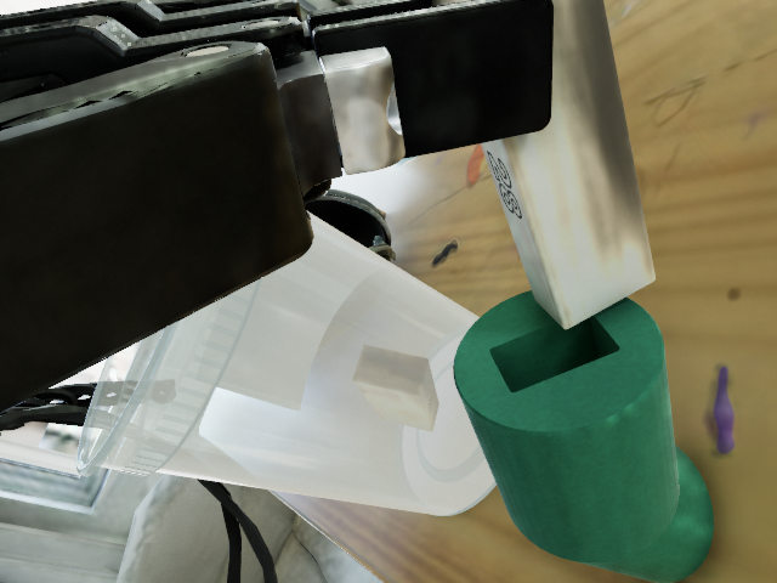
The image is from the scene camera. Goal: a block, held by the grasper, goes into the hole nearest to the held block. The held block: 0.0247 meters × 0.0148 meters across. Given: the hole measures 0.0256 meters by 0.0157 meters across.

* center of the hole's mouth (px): (551, 349)
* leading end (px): (593, 291)
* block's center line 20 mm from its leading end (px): (575, 225)
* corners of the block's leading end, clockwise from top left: (534, 300), (619, 253), (657, 281), (565, 332)
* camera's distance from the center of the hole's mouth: 14.0 cm
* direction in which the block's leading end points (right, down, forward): [0.39, 0.73, 0.55]
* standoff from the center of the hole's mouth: 1.3 mm
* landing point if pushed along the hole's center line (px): (594, 295)

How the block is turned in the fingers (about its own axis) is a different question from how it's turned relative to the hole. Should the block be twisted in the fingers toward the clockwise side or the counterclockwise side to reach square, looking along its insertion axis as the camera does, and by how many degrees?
the clockwise side, 7 degrees

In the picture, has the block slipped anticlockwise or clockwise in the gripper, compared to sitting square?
anticlockwise

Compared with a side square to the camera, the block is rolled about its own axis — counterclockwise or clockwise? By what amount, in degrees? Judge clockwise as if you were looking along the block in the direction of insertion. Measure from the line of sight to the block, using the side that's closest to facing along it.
counterclockwise, 24°

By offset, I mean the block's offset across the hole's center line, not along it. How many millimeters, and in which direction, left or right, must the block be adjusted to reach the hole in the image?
12.1 mm, left

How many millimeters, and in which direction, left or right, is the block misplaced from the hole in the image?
12.1 mm, right

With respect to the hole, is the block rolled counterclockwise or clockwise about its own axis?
counterclockwise

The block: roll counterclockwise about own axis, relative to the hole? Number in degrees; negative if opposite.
7

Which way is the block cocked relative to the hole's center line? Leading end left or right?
right

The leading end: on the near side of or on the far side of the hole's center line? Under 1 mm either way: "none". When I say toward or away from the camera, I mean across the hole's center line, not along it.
far side

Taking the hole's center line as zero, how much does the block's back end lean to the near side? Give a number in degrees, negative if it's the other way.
1
